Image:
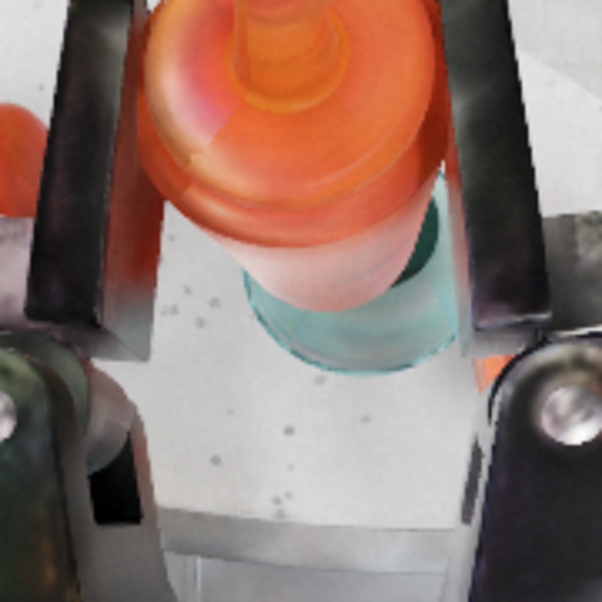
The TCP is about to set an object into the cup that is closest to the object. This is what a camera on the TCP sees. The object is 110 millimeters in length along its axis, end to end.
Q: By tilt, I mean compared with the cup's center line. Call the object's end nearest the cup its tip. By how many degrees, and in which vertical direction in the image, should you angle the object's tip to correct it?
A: 12° up
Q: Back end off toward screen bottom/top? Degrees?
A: Toward screen top, 12°
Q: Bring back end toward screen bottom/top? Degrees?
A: Toward screen bottom, 12°
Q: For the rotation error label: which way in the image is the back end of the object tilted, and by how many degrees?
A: Right, 3°
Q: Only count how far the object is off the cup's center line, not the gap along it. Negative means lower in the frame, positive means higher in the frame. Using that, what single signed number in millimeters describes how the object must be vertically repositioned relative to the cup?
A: -8.8 mm
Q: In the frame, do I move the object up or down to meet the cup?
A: down
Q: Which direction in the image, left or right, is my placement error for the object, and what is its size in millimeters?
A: Left, 7.2 mm
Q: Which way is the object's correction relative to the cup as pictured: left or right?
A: Right
